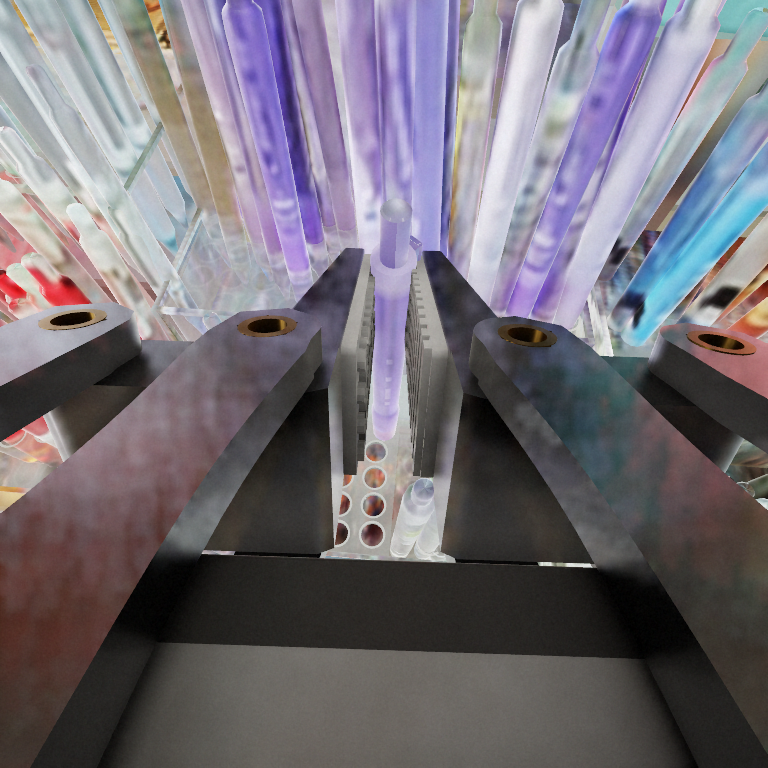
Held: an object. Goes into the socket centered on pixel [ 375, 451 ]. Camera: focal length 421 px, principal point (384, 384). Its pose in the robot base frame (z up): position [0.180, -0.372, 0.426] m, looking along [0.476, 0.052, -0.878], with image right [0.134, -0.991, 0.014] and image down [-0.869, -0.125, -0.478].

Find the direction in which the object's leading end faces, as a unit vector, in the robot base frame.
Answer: [0.07, 0.01, -1.00]
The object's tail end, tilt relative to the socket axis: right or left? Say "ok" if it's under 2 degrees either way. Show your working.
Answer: Leading end at (383, 439)
50 mm back along its center line: (385, 402)
If it were straight, that would be at (385, 394)
The difference has a component of 0.3 px right
At about 2.55 px/mm, that's 0.3 / 2.55 = 0.1 mm
Its tail end leans asin(0.1 / 50) = 0° that way
Answer: ok
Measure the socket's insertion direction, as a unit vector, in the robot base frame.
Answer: [0.00, 0.00, -1.00]
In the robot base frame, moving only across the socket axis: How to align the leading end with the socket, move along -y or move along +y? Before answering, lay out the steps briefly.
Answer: Move right ≈ -4.1 mm, along [0.13, -0.99, 0.00]
Move farther from the camera ≈ 4.8 mm, along [0.99, 0.13, 0.00]
y: -4.1 × -0.99 + 4.8 × 0.13 = 4.7 mm
Answer: +y
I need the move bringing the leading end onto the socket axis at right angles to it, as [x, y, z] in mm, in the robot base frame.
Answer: [4.3, 4.7, 0.0]
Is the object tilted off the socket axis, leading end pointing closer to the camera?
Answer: no
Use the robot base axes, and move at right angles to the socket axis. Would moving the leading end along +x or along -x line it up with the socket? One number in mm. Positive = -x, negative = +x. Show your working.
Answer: Move right ≈ -4.1 mm, along [0.13, -0.99, 0.00]
Move farther from the camera ≈ 4.8 mm, along [0.99, 0.13, 0.00]
x: -4.1 × 0.13 + 4.8 × 0.99 = 4.2 mm
Answer: -4.2
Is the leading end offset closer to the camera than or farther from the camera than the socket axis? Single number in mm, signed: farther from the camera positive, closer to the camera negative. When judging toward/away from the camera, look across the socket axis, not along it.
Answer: -4.8
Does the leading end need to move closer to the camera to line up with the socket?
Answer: no
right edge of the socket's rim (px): (386, 451)
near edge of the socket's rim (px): (375, 461)
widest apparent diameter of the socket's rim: 20 px
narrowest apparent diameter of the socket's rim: 19 px
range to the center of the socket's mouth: 24.2 cm
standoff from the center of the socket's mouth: 30.9 mm
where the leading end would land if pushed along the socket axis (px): (383, 459)
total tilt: 4 degrees
